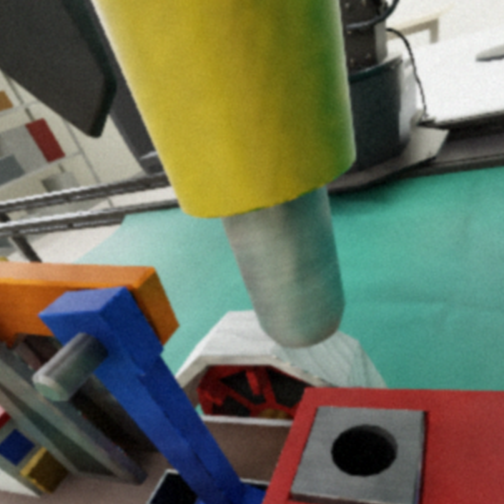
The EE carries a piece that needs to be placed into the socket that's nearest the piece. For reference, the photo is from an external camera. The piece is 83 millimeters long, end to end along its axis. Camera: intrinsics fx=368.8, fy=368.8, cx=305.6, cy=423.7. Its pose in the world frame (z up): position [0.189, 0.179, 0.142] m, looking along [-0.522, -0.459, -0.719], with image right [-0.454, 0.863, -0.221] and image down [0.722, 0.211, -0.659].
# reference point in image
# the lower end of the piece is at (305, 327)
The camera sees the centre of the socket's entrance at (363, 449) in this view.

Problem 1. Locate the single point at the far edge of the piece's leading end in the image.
(302, 307)

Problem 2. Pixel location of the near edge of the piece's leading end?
(309, 349)

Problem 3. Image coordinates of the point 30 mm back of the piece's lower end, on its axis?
(241, 85)

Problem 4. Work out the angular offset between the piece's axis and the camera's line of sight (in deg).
59 degrees

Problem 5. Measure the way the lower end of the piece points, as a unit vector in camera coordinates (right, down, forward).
[0.23, 0.67, 0.71]

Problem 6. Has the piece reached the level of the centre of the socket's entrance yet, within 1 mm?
no

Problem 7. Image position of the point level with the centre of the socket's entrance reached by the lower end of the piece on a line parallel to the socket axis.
(338, 450)

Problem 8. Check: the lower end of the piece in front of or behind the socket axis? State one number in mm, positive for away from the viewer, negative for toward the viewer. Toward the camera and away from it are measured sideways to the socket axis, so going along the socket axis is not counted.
1

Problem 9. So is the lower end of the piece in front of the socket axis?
no

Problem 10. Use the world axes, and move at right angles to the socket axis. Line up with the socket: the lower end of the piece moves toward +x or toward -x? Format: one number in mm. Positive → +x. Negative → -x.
-2

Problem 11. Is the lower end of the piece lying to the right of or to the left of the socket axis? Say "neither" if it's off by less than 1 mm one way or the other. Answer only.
left

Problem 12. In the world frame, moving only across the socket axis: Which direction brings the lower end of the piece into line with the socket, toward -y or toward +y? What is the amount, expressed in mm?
+y, 5 mm

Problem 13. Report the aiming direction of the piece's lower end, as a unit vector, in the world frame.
[0.01, 0.01, -1.00]

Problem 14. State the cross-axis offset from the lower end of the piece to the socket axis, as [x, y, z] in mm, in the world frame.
[-2.0, 5.5, 0.0]

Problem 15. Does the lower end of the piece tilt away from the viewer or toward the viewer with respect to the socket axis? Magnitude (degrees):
toward, 1 degree

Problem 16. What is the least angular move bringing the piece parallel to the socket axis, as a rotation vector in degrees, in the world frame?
[-1, 1, 0]

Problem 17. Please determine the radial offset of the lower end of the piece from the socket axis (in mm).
6 mm
